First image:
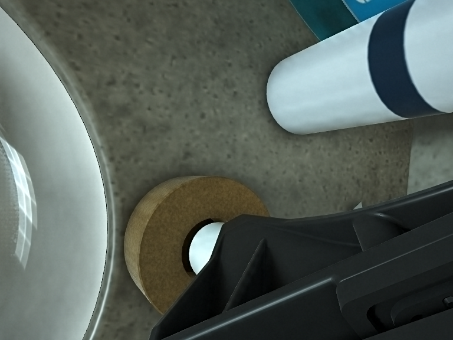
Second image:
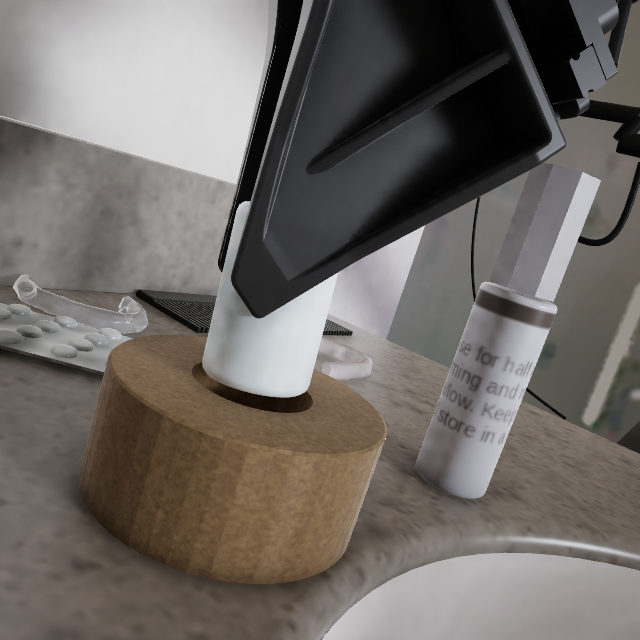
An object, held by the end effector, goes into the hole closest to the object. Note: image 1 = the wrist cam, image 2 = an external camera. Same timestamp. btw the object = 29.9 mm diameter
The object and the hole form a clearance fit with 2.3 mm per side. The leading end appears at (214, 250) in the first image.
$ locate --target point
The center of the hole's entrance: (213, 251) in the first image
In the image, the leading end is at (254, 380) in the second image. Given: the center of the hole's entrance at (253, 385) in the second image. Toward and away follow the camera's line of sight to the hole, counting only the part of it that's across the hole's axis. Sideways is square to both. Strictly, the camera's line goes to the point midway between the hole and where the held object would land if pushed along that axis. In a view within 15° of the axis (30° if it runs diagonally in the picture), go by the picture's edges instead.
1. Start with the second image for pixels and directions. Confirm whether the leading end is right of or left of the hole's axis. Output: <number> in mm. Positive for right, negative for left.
-0.1
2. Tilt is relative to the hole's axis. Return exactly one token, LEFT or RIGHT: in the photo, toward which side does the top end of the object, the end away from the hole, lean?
LEFT
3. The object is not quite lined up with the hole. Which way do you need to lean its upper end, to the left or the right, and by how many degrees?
To the right, 3.0°
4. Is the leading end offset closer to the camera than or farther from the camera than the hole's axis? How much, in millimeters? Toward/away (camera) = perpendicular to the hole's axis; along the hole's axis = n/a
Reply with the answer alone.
0.8 mm closer
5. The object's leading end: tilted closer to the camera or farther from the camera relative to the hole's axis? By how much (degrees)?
3.3° closer
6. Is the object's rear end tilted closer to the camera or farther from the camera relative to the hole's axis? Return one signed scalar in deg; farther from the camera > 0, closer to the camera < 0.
+3.3
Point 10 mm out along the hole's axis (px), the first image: (221, 255)
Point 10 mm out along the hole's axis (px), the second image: (263, 351)
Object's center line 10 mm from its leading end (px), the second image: (262, 345)
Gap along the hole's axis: 1.6 mm
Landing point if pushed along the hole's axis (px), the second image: (252, 385)
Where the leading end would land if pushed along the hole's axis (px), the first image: (212, 250)
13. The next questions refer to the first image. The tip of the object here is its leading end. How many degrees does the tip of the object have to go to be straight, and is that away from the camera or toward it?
4.4°, away from the camera
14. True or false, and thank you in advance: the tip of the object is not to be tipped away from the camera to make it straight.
False
